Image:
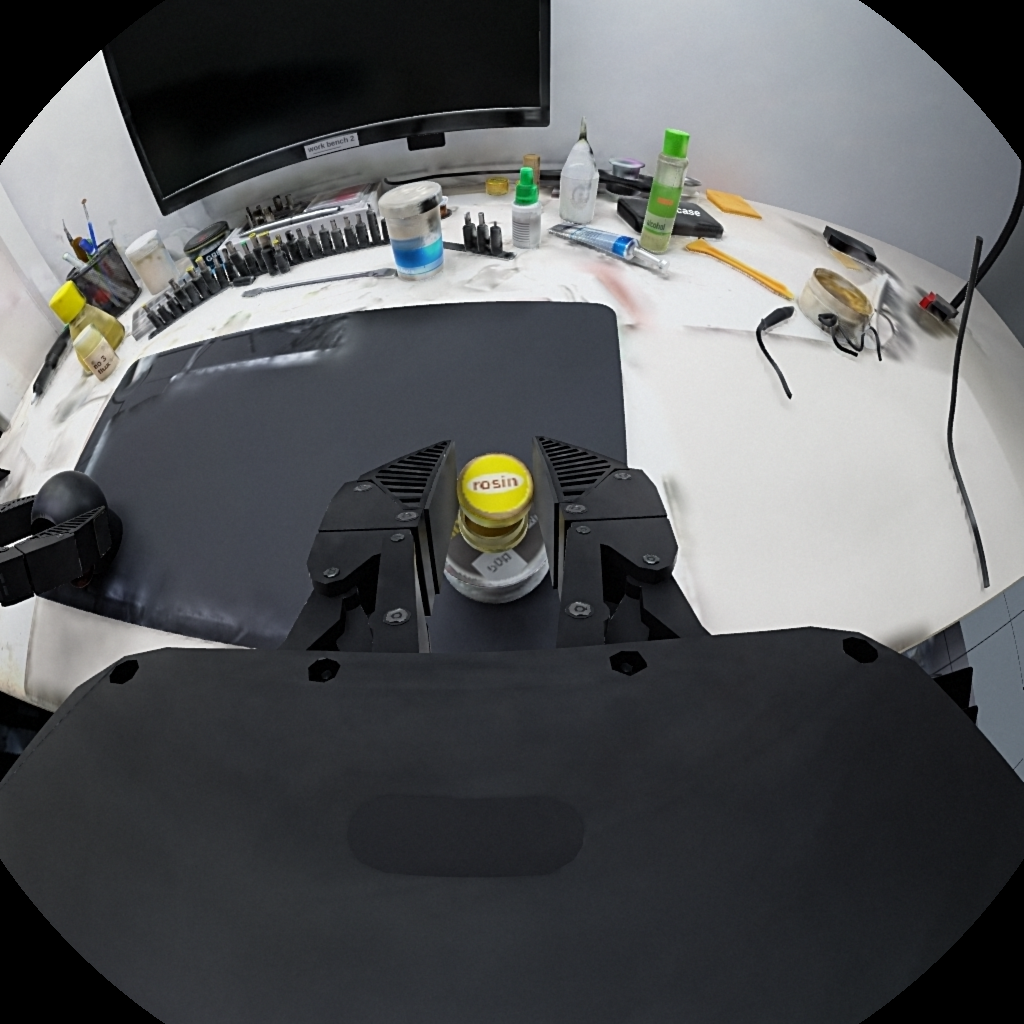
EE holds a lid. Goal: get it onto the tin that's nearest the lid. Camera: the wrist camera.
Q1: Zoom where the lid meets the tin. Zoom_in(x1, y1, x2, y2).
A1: zoom_in(450, 450, 570, 570)
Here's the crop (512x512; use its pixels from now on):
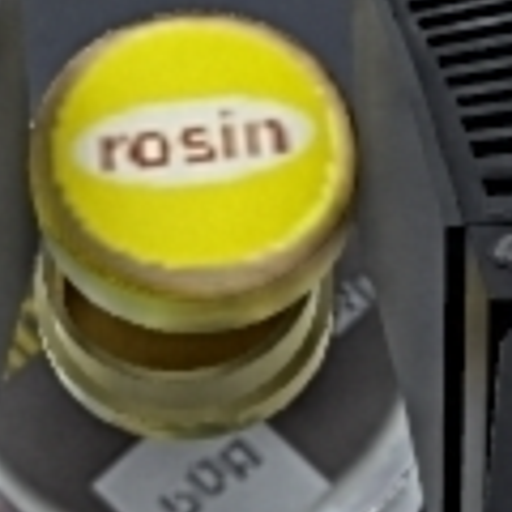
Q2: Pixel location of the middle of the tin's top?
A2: (179, 255)
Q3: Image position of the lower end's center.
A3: (196, 186)
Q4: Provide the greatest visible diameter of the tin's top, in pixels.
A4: 278 px
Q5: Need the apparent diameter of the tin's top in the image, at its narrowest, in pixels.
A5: 244 px
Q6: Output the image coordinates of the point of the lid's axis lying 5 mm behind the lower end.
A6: (194, 159)
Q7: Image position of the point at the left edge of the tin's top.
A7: (41, 273)
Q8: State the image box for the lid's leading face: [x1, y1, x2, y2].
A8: [36, 51, 356, 332]
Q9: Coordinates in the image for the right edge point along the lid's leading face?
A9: (355, 167)
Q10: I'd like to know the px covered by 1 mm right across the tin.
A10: 10.3
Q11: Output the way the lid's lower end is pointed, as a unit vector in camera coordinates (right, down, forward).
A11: [0.00, 0.44, 0.90]
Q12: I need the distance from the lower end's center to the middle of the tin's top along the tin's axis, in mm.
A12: 8.7 mm
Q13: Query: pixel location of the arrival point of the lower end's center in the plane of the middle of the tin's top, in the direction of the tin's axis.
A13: (201, 229)
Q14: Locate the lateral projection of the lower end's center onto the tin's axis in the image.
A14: (173, 213)
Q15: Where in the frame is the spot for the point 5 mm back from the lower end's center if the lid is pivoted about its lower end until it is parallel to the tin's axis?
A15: (193, 159)
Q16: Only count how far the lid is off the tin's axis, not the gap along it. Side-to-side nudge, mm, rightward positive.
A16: -2.4 mm
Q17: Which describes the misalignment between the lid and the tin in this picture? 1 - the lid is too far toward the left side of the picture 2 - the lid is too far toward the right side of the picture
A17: 2
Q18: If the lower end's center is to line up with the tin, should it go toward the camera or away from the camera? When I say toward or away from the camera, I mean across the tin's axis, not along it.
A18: Toward
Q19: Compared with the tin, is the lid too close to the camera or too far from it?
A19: Too far
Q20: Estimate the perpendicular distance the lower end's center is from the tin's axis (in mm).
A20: 3.5 mm
